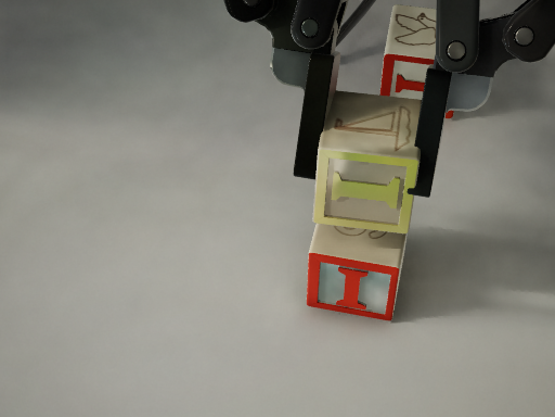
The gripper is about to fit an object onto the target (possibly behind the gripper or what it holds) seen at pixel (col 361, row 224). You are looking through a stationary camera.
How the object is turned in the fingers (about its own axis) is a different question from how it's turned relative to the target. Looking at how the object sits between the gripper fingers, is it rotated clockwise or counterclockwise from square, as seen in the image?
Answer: Counterclockwise
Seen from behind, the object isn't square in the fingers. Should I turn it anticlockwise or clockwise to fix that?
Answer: clockwise
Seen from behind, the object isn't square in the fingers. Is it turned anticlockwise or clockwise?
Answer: anticlockwise
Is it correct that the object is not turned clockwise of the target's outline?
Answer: Yes
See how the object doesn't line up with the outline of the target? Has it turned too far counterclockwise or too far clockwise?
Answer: counterclockwise
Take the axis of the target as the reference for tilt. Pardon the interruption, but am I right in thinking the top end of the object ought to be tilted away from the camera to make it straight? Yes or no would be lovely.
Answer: No
